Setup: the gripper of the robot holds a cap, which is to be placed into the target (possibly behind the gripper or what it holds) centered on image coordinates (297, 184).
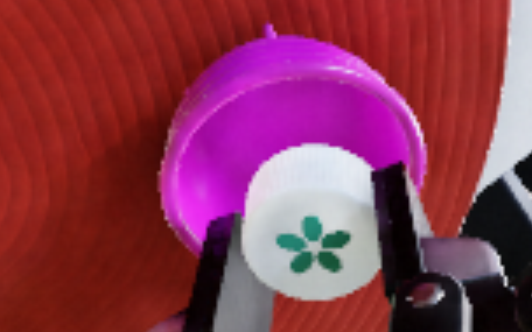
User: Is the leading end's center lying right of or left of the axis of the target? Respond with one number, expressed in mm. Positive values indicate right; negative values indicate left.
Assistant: 2.7
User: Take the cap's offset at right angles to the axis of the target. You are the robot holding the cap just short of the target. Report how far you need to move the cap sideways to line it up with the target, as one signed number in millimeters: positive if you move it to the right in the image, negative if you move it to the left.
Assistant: -2.7 mm
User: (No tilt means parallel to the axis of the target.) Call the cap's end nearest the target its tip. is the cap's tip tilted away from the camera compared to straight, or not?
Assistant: yes
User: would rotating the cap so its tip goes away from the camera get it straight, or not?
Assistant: no
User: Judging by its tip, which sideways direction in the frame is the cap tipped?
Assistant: Right
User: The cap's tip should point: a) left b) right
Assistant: a
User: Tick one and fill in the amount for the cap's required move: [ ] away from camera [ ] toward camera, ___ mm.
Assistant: Toward camera, 1.5 mm
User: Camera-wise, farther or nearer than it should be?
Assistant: Farther
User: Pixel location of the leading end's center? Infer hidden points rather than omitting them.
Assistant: (315, 201)
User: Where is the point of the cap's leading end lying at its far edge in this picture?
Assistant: (330, 254)
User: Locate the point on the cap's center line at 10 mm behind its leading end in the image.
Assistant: (314, 229)
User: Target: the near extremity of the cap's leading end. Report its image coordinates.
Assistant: (299, 144)
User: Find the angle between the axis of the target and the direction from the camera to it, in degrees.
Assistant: 38
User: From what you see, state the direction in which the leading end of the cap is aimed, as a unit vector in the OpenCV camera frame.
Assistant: [0.03, -0.53, 0.84]
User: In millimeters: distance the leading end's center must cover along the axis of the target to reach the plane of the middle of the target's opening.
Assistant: 5.7 mm
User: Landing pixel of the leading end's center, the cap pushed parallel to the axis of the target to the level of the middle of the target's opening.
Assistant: (310, 186)
